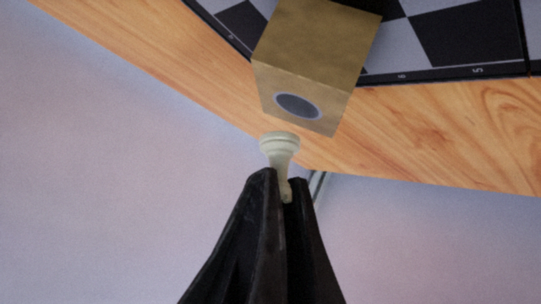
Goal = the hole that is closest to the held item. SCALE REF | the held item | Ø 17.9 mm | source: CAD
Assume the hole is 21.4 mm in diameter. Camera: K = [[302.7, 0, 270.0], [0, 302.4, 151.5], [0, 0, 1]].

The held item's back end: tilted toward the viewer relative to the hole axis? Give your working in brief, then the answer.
Leading end at x=280, y=138
10 mm back along its center line: x=279, y=160
If it were straight, that would be at x=270, y=159
The difference has a component of 0.6 px toward the viewer
At about 0.46 px/mm, that's 0.6 / 0.46 = 1.3 mm
Its back end leans asin(1.3 / 10) = 7° that way, so its leading end points away from the viewer
Final answer: Yes

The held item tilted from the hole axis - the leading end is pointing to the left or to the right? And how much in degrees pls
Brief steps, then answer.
Leading end at x=280, y=138
10 mm back along its center line: x=279, y=160
If it were straight, that would be at x=270, y=159
The difference has a component of 8.1 px to the right
At about 2.35 px/mm, that's 8.1 / 2.35 = 3.4 mm
Its back end leans asin(3.4 / 10) = 20° that way, so its leading end points to the left
Final answer: Left, 20°

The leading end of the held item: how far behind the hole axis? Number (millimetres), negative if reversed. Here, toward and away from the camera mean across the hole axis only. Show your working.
Leading end at x=280, y=138, hole at x=297, y=106
Gap along the axis ≈ 19.2 mm
Pushed straight in, it lands at x=296, y=101
Its miss has a component of 4.8 px toward the viewer
Scale that way ≈ 0.85 px/mm
Offset = 4.8 / 0.85 = 5.6 mm
Final answer: -5.6

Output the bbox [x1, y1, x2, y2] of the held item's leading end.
[259, 130, 300, 146]

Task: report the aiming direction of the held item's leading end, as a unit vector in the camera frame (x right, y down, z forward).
[0.04, -0.94, 0.34]

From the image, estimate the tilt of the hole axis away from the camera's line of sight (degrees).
68°

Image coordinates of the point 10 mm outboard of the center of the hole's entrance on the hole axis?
x=288, y=125
